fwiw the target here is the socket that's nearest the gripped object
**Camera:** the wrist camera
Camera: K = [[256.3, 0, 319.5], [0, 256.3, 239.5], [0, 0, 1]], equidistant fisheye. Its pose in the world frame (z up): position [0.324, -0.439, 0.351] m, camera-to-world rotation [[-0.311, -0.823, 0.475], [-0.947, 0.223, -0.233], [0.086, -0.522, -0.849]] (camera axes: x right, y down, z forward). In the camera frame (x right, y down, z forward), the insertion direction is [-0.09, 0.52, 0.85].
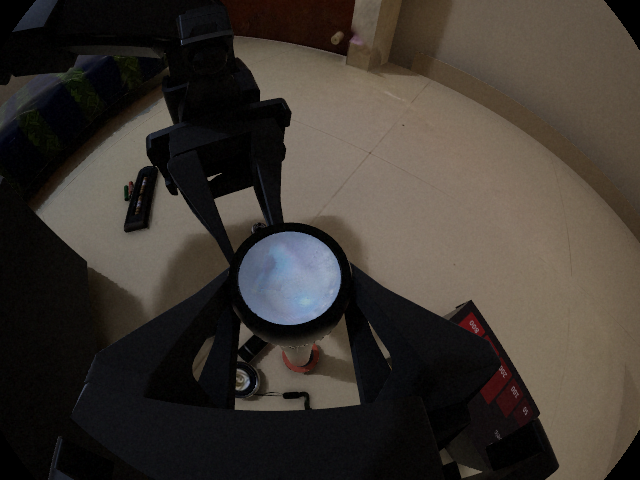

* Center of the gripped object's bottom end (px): (298, 355)
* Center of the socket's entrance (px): (300, 354)
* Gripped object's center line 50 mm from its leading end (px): (298, 350)
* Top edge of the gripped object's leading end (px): (298, 345)
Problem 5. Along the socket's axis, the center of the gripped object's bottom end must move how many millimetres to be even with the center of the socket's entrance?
Can't tell exactly from nearly end-on: probably 0 to 27 mm. A side view would settle it.
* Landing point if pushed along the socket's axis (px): (298, 356)
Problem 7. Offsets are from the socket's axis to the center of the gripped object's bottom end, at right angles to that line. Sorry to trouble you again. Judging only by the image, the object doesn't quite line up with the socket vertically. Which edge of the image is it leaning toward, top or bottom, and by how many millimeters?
Bottom, 2.2 mm
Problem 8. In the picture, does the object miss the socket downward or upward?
It misses downward in the picture.
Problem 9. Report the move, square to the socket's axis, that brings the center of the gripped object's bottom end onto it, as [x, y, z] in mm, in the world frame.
[1.3, -3.0, 0.0]
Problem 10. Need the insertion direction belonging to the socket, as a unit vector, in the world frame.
[0.00, 0.00, -1.00]
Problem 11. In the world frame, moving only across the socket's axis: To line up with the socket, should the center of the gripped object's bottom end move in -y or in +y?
-y
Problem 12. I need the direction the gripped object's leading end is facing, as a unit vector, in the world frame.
[-0.02, -0.02, -1.00]
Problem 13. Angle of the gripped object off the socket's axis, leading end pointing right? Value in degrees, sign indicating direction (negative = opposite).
+1
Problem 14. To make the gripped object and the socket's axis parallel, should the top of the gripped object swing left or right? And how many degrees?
Right, 1 deg
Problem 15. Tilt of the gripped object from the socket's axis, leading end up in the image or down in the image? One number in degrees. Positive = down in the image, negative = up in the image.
+1
